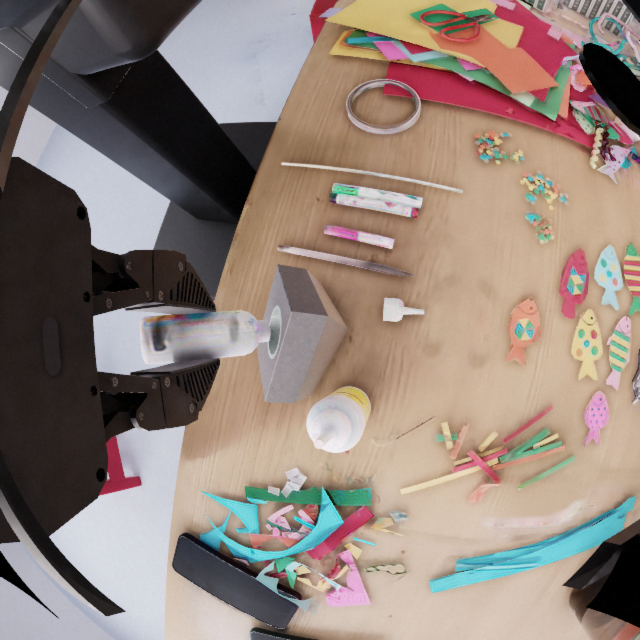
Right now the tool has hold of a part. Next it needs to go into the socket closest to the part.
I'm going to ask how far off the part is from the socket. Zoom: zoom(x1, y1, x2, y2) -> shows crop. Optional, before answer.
zoom(100, 240, 320, 460)
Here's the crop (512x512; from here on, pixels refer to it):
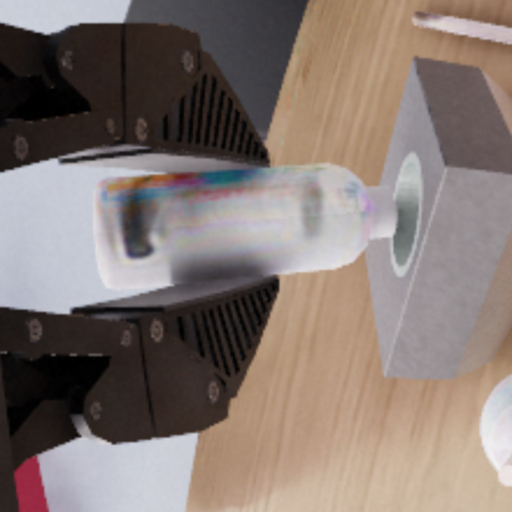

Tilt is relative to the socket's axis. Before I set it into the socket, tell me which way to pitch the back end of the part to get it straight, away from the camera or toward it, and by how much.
Away from the camera by 6°

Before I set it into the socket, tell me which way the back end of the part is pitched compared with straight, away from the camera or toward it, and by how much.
Toward the camera by 6°
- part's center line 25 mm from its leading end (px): (308, 217)
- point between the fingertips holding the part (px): (230, 224)
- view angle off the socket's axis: 76 degrees
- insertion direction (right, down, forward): [0.92, 0.11, 0.37]
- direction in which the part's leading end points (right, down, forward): [0.88, -0.07, 0.47]

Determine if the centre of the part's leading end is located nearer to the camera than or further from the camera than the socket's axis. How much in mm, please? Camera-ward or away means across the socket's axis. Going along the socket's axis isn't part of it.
Hard to tell from this view: somewhere between 6 mm nearer and 7 mm further. A closer look or another angle would help.
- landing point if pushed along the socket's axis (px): (406, 213)
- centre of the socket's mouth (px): (405, 214)

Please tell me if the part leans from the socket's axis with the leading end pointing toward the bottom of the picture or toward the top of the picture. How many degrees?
10 degrees up

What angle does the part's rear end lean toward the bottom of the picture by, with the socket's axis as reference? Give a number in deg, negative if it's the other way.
10
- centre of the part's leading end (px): (388, 211)
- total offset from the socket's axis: 2 mm
